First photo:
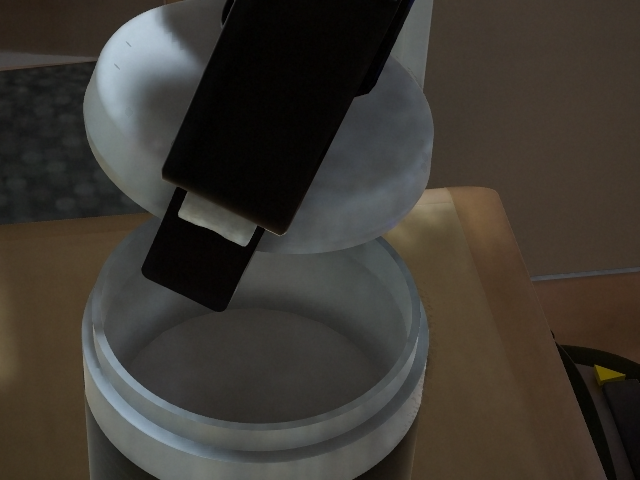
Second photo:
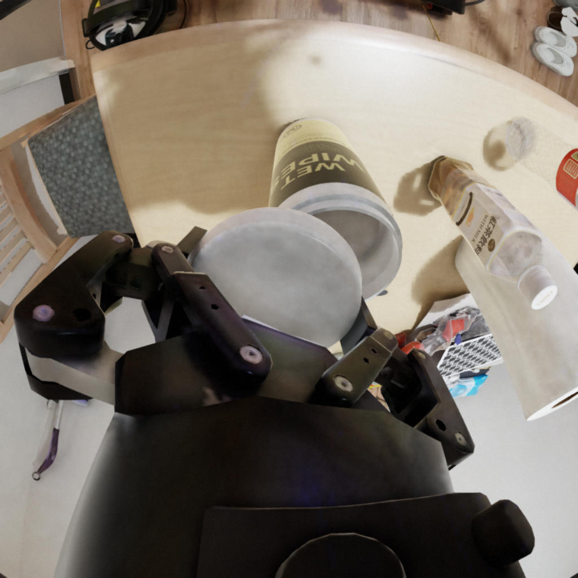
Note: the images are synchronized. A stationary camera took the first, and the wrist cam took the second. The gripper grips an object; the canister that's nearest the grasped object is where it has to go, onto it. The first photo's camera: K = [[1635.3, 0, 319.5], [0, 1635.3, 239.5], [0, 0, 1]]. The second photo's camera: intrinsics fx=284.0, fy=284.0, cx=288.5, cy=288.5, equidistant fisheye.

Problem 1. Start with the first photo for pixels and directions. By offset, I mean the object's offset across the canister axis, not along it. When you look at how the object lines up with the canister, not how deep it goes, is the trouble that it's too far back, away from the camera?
Yes
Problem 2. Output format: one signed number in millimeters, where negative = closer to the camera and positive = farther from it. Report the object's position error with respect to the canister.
34.3
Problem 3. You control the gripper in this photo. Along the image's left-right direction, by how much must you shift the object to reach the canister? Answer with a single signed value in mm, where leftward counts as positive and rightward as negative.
-1.0 mm
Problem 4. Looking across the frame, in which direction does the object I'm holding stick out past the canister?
To the left.
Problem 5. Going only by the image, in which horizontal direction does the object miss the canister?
Leftward
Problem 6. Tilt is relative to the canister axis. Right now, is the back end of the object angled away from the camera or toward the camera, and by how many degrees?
Away from the camera, 4 degrees
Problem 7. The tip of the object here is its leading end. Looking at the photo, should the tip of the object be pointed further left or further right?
It should be pointed further right.
